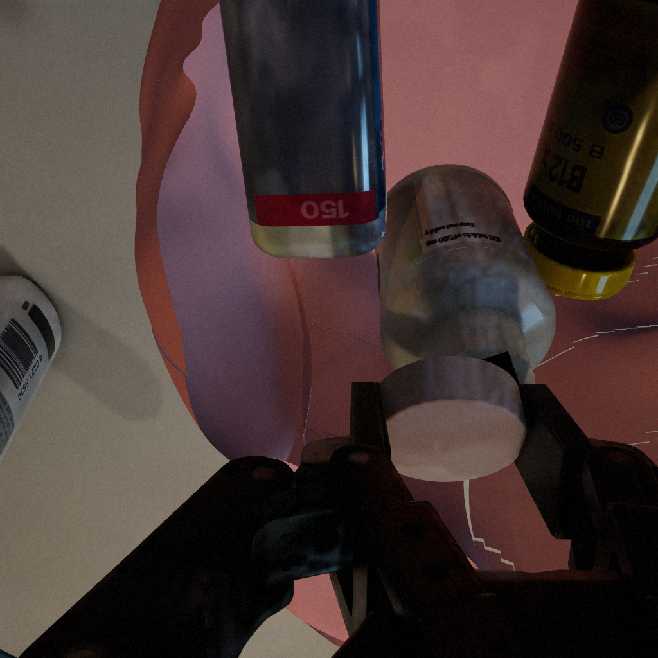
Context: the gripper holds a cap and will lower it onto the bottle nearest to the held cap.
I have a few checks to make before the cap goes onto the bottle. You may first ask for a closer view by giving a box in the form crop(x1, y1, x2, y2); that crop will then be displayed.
crop(280, 230, 640, 590)
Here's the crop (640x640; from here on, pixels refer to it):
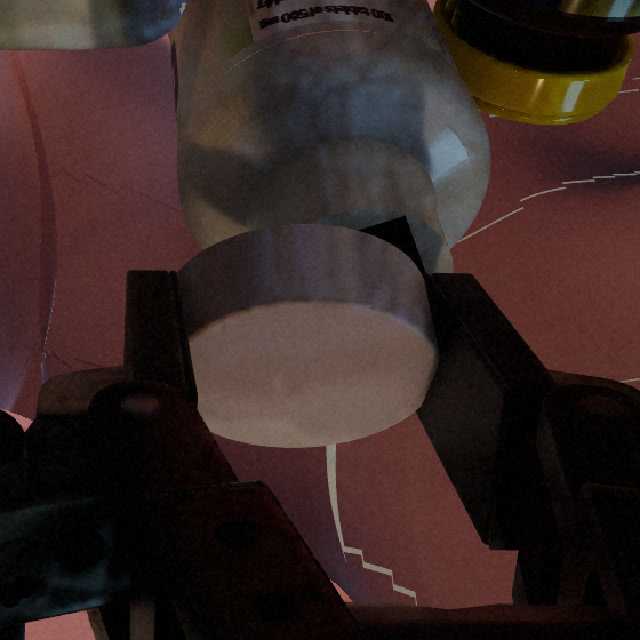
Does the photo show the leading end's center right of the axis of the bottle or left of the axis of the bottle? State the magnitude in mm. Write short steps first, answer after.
Leading end at (293,306), bottle at (357,280)
Gap along the axis ≈ 11.8 mm
Pushed straight on, it lands at (283,253)
Its miss has a component of 66.0 px left
Scale that way ≈ 6.39 px/mm
Offset = 66.0 / 6.39 = 10.3 mm
=> Left, 10.3 mm
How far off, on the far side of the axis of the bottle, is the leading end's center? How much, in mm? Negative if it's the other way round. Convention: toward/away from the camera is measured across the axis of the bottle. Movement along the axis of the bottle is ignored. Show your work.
Leading end at (293,306), bottle at (357,280)
Gap along the axis ≈ 11.8 mm
Pushed straight on, it lands at (283,253)
Its miss has a component of 40.7 px closer to the camera
Scale that way ≈ 4.52 px/mm
Offset = 40.7 / 4.52 = 9.0 mm
=> -9.0
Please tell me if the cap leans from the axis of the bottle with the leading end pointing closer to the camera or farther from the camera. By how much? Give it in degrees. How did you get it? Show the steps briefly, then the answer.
If it were straight, the cap would be seen about 46° from end-on
It's seen about 54° from end-on
Its back end leans 54 - 46 = 8° farther from the camera, so its leading end points closer to the camera
=> Closer, 8°
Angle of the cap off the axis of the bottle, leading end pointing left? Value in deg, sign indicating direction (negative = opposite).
-4
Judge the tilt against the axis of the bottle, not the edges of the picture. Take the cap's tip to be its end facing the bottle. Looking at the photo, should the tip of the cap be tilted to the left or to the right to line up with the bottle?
To the left.
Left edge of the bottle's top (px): (263,298)
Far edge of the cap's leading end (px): (311,375)
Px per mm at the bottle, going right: 6.4
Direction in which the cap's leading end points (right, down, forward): [0.04, -0.74, 0.67]
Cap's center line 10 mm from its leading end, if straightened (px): (302,357)
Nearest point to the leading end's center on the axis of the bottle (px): (370,334)
